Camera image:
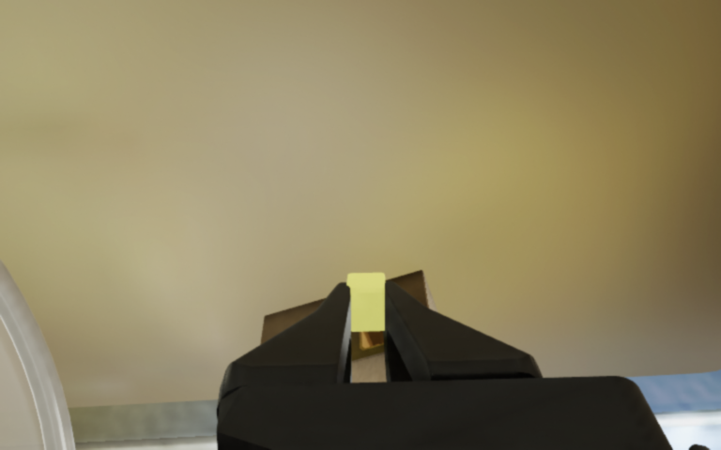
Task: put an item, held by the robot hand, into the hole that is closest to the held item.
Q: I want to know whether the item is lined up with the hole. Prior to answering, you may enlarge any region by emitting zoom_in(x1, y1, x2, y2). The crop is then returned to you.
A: zoom_in(300, 250, 460, 410)
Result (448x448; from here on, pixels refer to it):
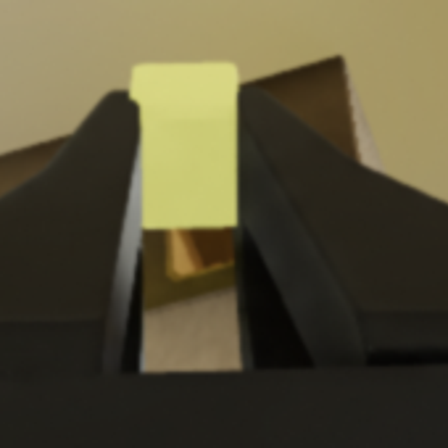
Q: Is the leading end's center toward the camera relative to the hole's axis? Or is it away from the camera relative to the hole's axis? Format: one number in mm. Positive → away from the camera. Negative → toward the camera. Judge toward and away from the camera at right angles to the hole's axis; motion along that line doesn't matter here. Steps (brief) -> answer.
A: Leading end at (189, 205), hole at (228, 226)
Gap along the axis ≈ 7.0 mm
Pushed straight in, it lands at (212, 258)
Its miss has a component of 23.5 px toward the camera
Scale that way ≈ 6.22 px/mm
Offset = 23.5 / 6.22 = 3.8 mm
So: -3.8
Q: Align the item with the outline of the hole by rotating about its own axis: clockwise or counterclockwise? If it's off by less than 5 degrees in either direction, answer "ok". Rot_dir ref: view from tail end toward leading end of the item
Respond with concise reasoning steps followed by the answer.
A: Across its leading end, its midline runs from (137, 206) to (241, 204)
Matched to the hole, that would run from (137, 207) to (241, 202)
So it's rolled about 3° clockwise
So: ok
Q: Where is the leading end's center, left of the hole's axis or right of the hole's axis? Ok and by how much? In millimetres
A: left, 2.7 mm
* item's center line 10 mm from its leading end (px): (185, 119)
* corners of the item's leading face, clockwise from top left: (139, 178), (241, 176), (241, 233), (135, 235)
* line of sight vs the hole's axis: 53 degrees
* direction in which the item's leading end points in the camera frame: [0.05, 0.87, 0.49]
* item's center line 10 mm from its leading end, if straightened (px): (155, 125)
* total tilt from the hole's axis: 16 degrees
